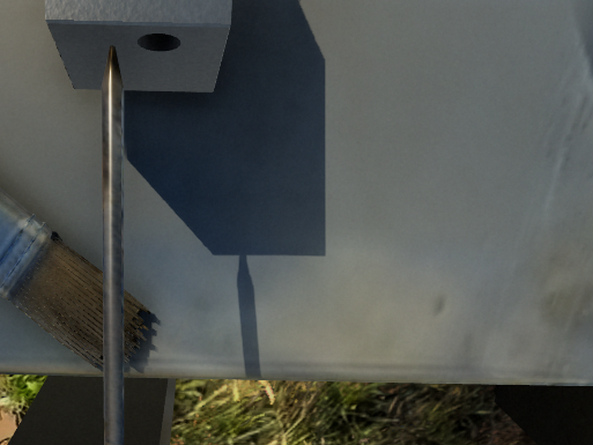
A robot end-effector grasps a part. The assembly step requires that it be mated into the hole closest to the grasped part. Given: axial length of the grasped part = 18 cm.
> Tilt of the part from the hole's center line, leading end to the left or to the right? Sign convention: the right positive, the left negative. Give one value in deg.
0
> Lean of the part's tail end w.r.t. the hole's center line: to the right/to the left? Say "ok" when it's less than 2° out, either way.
ok
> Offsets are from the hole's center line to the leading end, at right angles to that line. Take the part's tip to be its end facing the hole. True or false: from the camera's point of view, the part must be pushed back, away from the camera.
True
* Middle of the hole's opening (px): [159, 42]
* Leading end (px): [112, 46]
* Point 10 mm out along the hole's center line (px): [157, 95]
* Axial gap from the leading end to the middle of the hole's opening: 2.1 mm
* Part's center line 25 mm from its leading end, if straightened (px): [111, 177]
